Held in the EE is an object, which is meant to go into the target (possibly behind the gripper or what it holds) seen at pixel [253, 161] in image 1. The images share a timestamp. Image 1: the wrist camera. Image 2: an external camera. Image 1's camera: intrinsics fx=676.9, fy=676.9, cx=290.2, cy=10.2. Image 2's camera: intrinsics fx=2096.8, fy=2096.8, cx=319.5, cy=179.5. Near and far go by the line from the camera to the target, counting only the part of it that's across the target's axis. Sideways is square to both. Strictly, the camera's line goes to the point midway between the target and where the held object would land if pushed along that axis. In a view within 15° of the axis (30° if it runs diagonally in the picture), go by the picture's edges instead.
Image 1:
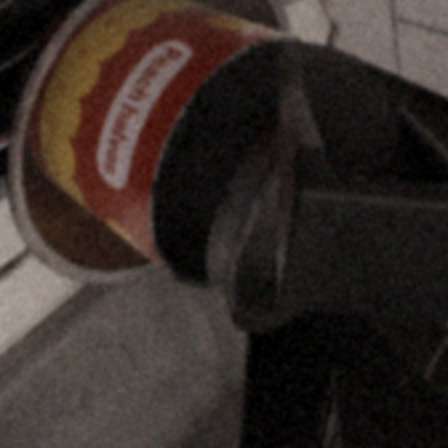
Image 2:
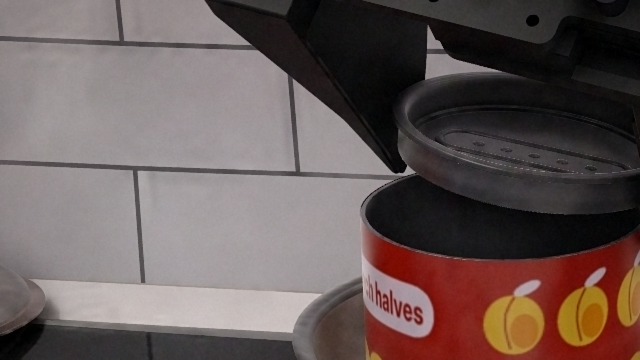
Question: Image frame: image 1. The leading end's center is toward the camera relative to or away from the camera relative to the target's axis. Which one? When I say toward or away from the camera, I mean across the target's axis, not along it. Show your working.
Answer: Image 1: leading end at (297, 188), target at (253, 161)
Image 2: leading end at (533, 162), target at (503, 210)
Let g be the gap along the axis, d the offset away from image 1's camera, and s the offset downward in image 1
s ≈ 0.8 mm
In image 1 it looks 12.7 mm out along the axis: 0.8 g + 0.6 d = 12.7
In image 2 it looks 6.8 mm across the axis (right is positive): 0.91 d + 0.4 s = 6.8
Solving: g = 10.5 mm, d = 7.1 mm
Final answer: away

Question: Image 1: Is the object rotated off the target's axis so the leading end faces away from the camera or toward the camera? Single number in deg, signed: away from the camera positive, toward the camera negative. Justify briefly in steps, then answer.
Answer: If it were straight, the object would be seen about 57° from end-on
It's seen about 64° from end-on
Its rear end leans 64 - 57 = 7° away from the camera, so its leading end points toward the camera
Final answer: -7

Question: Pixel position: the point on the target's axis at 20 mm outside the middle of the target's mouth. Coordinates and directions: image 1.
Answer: (315, 194)

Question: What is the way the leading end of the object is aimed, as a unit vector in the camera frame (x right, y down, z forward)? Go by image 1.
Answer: [-0.74, -0.37, 0.56]

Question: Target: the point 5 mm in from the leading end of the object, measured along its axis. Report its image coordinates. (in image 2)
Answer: (536, 141)

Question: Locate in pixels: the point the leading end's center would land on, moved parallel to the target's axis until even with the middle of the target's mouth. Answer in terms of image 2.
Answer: (534, 206)

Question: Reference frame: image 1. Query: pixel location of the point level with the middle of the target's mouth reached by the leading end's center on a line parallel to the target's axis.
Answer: (267, 172)

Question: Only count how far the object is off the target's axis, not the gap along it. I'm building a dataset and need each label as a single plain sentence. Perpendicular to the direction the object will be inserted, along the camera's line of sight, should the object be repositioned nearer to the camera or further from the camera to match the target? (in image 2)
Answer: It should be repositioned nearer to the camera.

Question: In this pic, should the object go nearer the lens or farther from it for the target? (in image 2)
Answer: Nearer
